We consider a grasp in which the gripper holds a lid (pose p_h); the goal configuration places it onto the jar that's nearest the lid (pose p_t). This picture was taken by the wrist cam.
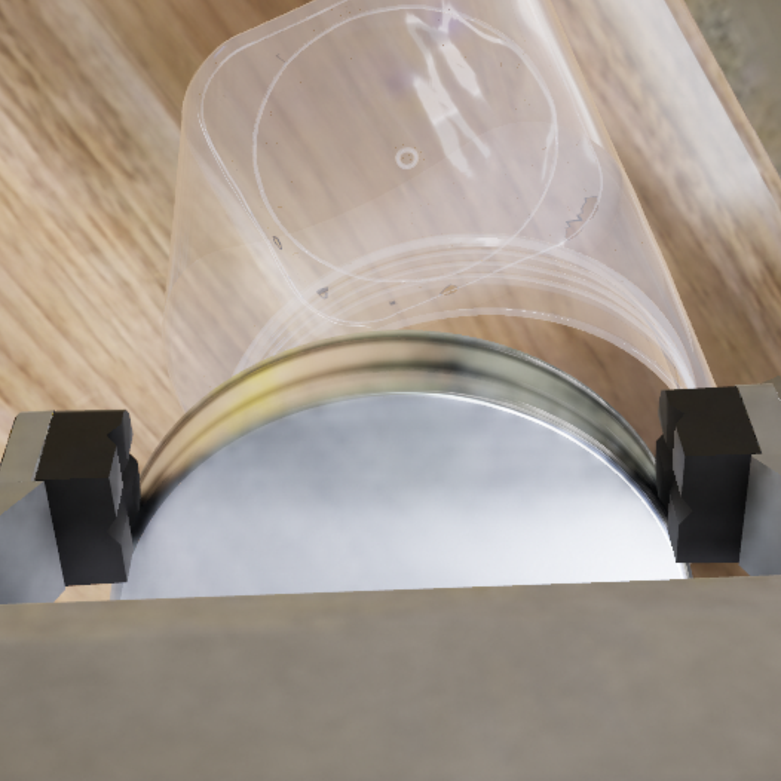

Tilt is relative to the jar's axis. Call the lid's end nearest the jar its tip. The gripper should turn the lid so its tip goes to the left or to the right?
So the tip goes to the left.

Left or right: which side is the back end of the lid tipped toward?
Left

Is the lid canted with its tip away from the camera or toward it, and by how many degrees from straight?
Tip away from the camera, 6°

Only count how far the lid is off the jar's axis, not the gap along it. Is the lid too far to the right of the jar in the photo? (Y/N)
N

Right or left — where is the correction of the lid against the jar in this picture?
Right
